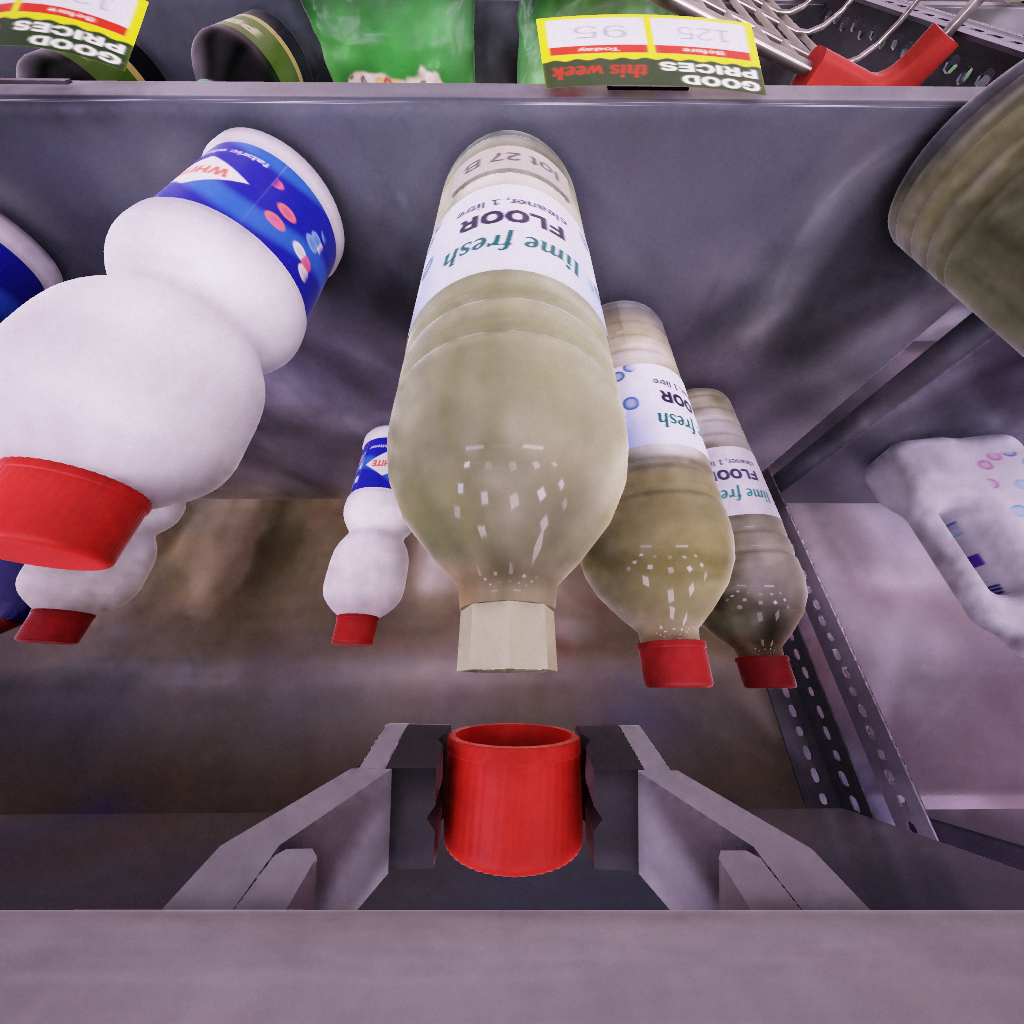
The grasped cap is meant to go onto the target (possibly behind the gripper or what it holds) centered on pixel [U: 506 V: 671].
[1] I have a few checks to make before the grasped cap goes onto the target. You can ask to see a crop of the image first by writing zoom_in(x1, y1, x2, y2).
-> zoom_in(390, 600, 640, 850)
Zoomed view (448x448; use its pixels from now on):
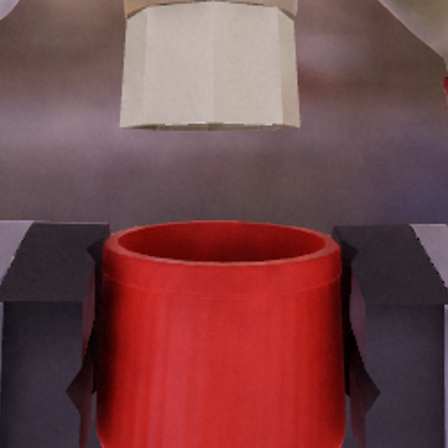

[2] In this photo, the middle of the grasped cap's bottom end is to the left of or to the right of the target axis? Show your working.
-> Leading end at (221, 239), target at (209, 128)
Gap along the axis ≈ 13.1 mm
Pushed straight on, it lands at (221, 127)
Its miss has a component of 11.8 px to the right
Scale that way ≈ 7.08 px/mm
Offset = 11.8 / 7.08 = 1.7 mm
=> Right

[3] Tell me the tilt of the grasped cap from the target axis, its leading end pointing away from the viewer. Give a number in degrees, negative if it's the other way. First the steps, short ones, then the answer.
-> Leading end at (221, 239)
10 mm back along its center line: (221, 335)
If it were straight, that would be at (222, 337)
The difference has a component of 1.3 px away from the viewer
At about 2.08 px/mm, that's 1.3 / 2.08 = 0.6 mm
Its tail end leans asin(0.6 / 10) = 3° that way, so its leading end points toward the viewer
=> -3

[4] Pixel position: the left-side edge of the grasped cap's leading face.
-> (102, 238)

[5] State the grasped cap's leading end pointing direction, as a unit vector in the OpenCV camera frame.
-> [0.01, -0.91, 0.42]

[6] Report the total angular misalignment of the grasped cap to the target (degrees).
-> 4 degrees
